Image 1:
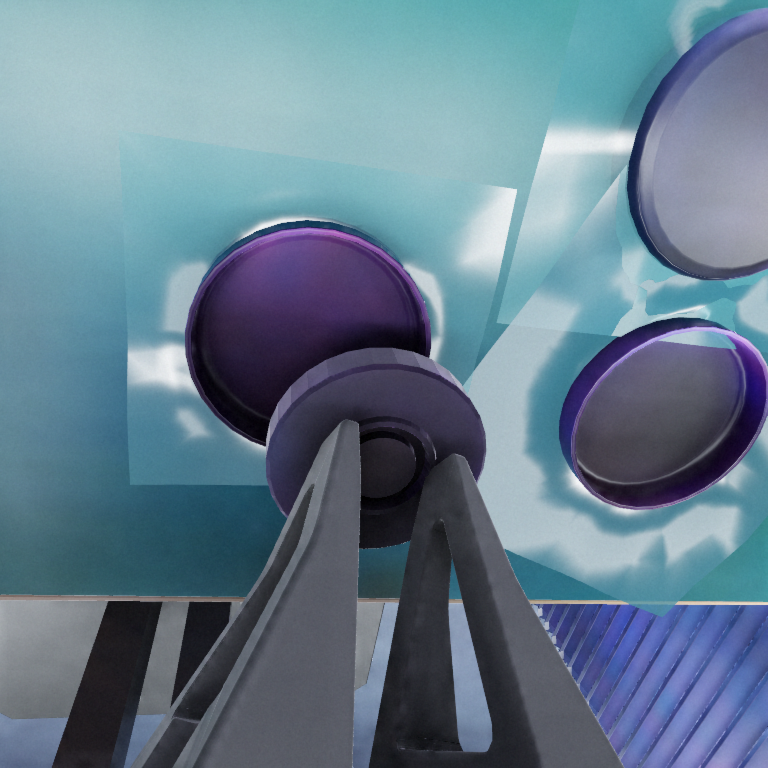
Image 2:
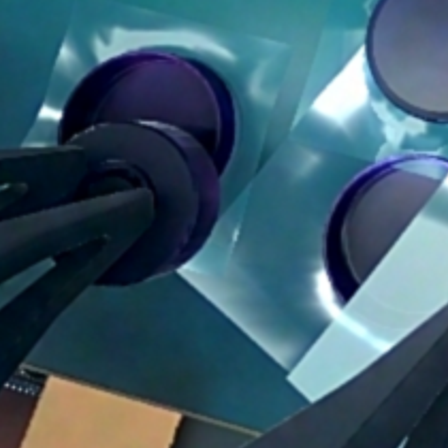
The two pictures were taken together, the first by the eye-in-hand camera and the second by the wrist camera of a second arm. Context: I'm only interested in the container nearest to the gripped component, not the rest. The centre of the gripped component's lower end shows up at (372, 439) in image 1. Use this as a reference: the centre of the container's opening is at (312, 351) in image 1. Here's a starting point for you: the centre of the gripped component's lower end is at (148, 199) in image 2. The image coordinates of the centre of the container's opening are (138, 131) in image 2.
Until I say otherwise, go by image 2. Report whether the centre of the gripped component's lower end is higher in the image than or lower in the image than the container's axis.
Lower
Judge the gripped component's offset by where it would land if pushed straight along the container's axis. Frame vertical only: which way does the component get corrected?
Toward the top
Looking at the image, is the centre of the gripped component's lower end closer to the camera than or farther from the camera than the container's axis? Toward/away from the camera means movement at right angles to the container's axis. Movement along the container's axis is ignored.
Closer
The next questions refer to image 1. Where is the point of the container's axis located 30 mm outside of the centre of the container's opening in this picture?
(318, 408)
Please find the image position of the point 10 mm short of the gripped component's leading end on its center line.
(378, 461)
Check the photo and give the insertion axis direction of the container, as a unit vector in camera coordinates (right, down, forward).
[-0.15, -0.44, 0.88]
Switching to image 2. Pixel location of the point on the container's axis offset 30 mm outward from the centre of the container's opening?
(47, 126)
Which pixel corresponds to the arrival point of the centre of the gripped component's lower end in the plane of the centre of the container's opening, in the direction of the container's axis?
(165, 198)
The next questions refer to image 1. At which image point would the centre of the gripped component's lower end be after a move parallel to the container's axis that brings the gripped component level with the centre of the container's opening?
(369, 427)
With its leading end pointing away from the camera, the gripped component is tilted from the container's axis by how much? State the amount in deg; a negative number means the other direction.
-1.0
